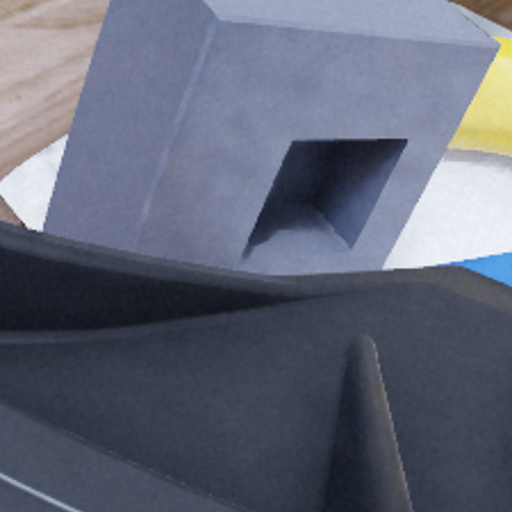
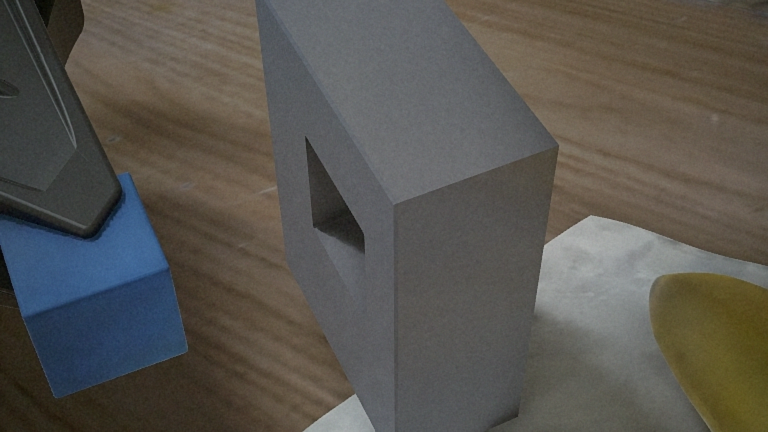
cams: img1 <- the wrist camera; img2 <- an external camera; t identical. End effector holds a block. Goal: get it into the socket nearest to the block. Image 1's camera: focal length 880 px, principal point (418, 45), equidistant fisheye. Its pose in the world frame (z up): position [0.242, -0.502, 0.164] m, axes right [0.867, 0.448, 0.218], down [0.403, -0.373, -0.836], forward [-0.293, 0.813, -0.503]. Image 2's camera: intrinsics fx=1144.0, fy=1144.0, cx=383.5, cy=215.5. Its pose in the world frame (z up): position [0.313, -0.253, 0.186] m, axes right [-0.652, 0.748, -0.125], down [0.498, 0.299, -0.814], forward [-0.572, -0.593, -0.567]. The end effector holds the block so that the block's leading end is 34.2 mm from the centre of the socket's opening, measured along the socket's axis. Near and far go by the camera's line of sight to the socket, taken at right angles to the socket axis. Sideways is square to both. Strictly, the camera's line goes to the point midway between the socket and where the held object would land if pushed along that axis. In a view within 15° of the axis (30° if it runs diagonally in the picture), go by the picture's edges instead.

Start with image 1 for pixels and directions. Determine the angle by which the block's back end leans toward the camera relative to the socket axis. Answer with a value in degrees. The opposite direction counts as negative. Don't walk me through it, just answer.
0.9
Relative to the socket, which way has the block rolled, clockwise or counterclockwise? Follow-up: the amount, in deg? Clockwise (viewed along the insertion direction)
Counterclockwise, 0.3°
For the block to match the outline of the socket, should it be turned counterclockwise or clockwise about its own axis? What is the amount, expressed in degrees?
Clockwise, 0.3°
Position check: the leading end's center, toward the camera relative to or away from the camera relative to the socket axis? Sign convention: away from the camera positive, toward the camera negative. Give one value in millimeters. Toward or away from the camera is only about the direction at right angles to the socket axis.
-5.6
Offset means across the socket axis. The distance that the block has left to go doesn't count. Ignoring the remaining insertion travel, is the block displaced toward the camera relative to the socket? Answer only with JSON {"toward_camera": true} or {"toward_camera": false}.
{"toward_camera": true}
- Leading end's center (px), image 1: (433, 318)
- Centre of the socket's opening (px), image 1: (324, 201)
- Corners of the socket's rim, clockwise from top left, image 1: (292, 140), (409, 138), (351, 251), (237, 265)
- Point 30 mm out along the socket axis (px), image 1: (423, 314)
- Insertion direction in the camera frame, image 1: [-0.60, -0.52, 0.61]
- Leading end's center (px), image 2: (159, 262)
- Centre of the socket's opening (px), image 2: (336, 230)
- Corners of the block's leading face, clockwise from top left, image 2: (128, 169), (170, 267), (189, 352), (150, 257)
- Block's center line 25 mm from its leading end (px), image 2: (26, 306)
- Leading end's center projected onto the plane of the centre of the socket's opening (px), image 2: (327, 202)
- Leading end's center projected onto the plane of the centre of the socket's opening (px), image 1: (315, 184)
